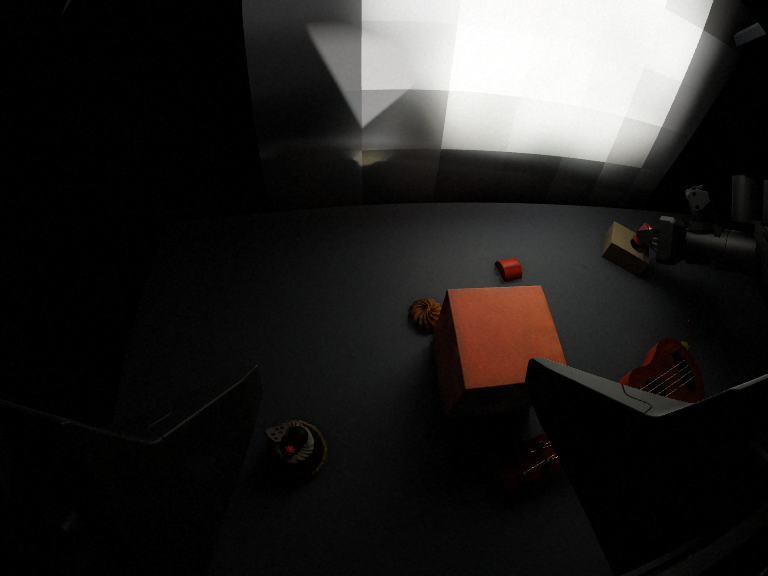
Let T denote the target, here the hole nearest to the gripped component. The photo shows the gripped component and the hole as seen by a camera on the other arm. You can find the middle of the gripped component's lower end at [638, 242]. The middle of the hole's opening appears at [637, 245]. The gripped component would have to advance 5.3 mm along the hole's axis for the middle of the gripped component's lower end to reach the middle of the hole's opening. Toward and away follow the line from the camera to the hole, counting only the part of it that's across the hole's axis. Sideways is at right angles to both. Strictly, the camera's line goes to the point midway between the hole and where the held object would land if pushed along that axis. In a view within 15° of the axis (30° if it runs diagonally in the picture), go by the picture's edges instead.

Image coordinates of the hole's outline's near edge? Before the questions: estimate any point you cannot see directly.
[634, 249]

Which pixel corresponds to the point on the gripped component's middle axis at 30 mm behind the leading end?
[650, 229]

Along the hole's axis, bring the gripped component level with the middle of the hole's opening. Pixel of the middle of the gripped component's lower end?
[637, 244]

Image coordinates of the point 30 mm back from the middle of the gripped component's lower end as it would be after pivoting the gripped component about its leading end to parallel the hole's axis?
[647, 230]

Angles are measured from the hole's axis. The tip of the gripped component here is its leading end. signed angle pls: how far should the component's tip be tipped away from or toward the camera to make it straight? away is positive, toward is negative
+14.0°
